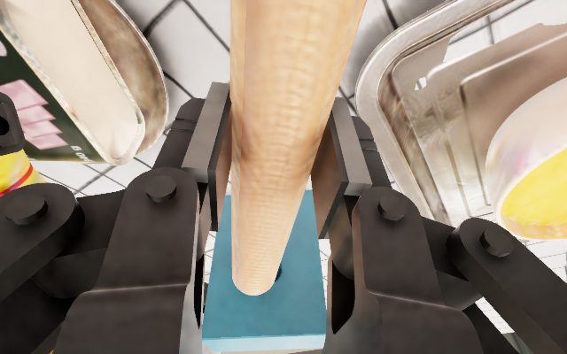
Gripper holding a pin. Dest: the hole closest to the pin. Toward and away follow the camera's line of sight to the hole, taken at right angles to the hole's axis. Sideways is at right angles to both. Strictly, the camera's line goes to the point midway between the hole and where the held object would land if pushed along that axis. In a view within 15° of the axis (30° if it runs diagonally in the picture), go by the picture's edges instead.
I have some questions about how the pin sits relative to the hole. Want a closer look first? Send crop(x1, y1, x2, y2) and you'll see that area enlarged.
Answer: crop(110, 124, 340, 354)
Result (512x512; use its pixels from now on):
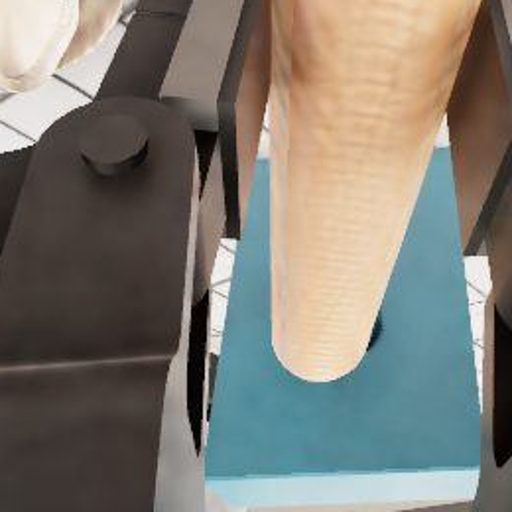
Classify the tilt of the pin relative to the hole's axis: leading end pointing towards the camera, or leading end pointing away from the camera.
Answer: away
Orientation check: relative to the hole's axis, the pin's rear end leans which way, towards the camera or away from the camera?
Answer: towards
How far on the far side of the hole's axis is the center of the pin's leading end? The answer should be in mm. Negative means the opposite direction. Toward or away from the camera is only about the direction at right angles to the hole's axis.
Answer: -14.0
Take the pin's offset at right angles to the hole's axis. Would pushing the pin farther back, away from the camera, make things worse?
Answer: No
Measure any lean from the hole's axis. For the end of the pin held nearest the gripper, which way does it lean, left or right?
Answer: right
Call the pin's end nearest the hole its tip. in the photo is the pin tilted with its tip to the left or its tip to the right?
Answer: left
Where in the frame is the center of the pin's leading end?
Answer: (320, 336)
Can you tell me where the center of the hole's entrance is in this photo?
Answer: (340, 320)
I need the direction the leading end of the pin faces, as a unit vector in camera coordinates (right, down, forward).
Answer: [-0.14, 0.63, 0.77]
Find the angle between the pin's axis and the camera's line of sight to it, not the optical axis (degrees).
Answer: 21
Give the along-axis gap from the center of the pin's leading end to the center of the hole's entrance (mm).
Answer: 25.7
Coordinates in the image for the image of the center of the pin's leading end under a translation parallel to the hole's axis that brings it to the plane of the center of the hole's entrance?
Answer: (333, 370)
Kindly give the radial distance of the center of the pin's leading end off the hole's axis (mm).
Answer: 15.6
